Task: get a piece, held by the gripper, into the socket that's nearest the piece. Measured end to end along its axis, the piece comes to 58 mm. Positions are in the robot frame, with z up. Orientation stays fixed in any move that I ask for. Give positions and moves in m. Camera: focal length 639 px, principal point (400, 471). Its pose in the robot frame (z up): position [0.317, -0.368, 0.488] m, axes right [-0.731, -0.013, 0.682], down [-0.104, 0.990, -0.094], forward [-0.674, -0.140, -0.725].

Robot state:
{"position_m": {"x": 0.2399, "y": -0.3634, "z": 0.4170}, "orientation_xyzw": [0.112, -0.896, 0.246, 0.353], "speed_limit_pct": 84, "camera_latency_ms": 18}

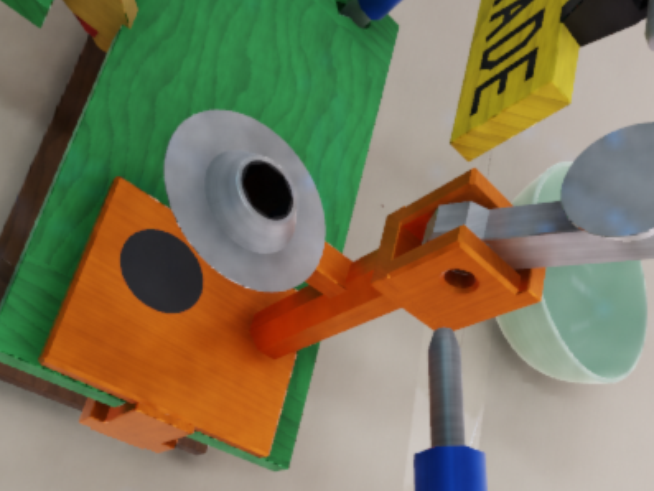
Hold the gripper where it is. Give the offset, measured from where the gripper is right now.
{"x": 0.0000, "y": 0.0000, "z": 0.0000}
